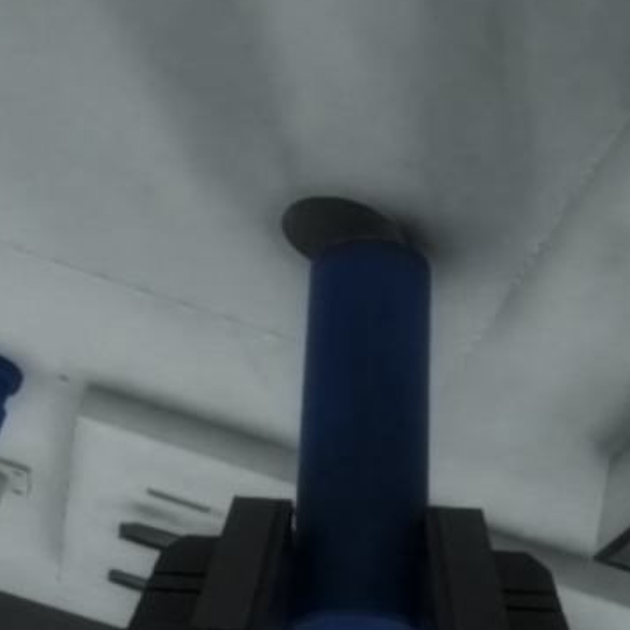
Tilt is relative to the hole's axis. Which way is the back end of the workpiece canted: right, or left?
It's canted right.

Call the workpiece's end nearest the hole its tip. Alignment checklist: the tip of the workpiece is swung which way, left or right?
left

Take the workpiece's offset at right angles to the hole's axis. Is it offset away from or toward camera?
Toward

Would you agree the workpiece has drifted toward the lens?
Yes

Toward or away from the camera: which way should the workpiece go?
Away from the camera

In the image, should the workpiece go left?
Yes

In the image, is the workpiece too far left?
No

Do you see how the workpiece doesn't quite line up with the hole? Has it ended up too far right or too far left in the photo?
It's ended up too far right.

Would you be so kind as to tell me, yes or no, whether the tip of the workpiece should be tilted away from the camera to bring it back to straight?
No
